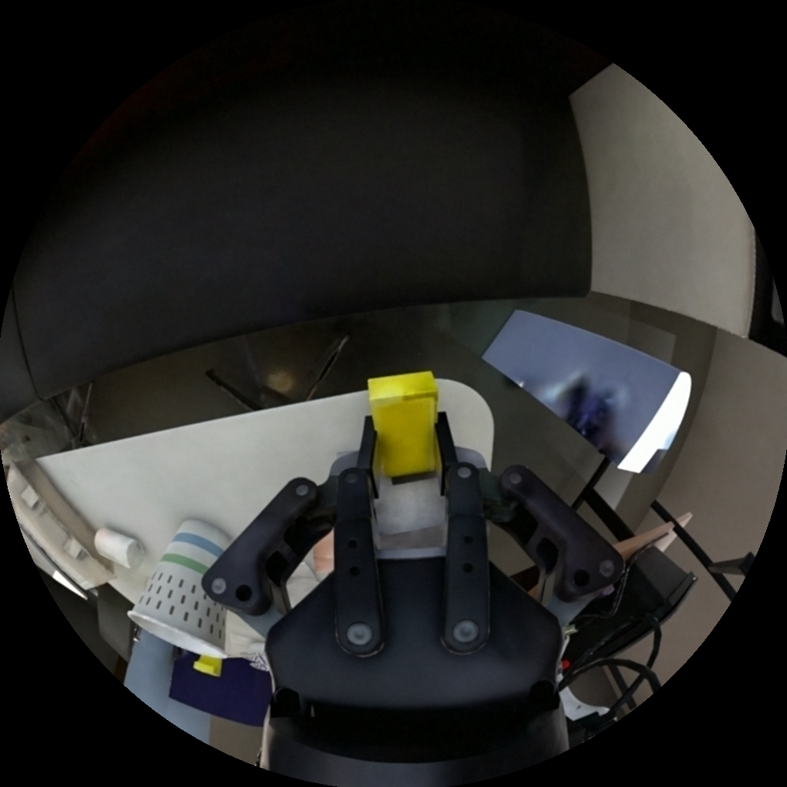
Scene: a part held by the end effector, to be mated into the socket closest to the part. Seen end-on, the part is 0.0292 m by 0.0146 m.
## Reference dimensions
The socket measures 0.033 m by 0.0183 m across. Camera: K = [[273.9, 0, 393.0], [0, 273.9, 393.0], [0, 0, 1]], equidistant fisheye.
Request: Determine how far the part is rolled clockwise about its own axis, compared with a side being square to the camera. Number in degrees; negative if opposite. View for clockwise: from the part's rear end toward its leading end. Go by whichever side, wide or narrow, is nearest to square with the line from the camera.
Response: -4.9
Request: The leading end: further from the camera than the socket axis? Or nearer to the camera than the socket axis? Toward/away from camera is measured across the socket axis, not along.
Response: Further
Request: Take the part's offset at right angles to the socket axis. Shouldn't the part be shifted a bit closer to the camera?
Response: Yes
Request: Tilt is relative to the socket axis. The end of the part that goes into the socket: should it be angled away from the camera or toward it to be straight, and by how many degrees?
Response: Toward the camera, 15.2°
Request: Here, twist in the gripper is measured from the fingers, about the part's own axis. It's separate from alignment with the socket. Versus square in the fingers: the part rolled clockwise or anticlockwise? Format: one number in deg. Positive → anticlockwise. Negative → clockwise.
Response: 6.3
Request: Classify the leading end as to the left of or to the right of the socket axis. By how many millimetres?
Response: 6 mm left
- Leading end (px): (408, 464)
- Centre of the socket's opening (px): (417, 470)
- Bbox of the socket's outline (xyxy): [388, 456, 448, 485]
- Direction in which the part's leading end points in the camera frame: [0.08, 0.76, 0.64]
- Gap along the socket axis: 4 mm
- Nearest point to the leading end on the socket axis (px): (417, 465)
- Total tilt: 15.2°
